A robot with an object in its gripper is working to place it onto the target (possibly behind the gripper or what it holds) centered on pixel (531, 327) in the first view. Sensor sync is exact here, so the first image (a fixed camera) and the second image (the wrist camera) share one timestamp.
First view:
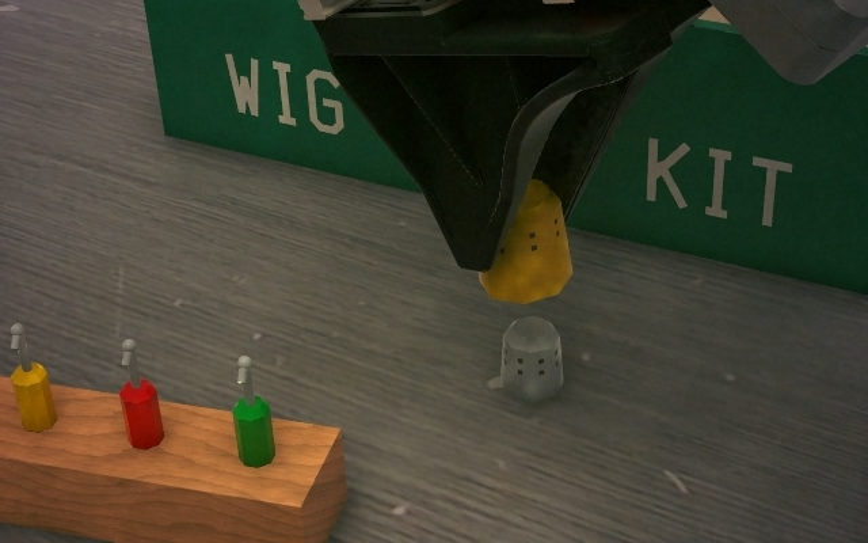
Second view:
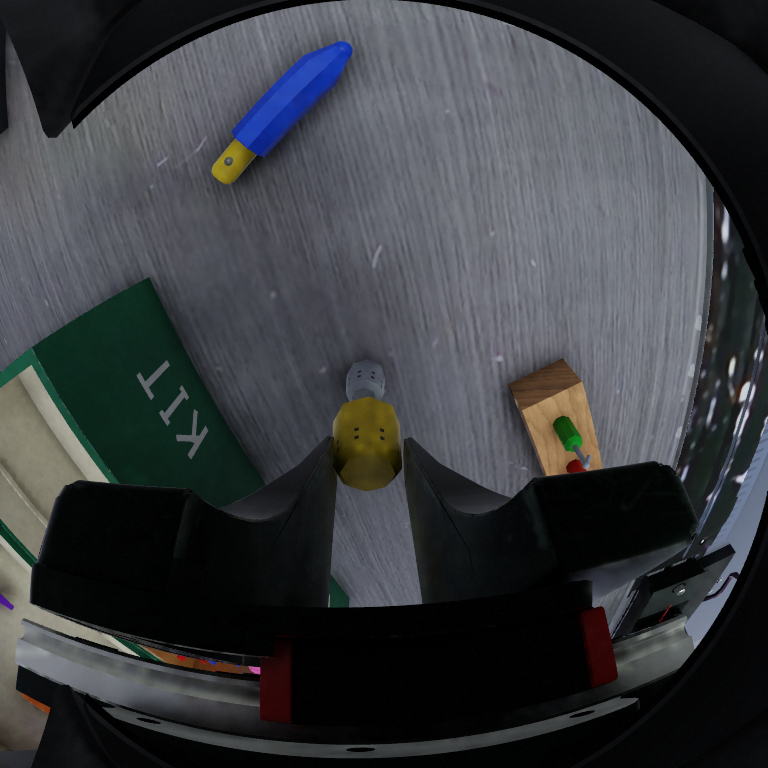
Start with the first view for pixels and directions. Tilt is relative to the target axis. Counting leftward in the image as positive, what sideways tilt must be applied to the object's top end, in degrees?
-6°
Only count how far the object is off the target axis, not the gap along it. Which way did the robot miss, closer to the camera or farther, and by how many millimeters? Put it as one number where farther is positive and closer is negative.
-1.3 mm
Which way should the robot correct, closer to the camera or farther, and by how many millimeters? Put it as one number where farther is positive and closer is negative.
+1.3 mm
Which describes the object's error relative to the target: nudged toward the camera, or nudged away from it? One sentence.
It's nudged toward the camera.
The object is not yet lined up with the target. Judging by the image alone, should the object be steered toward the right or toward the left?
Toward the right
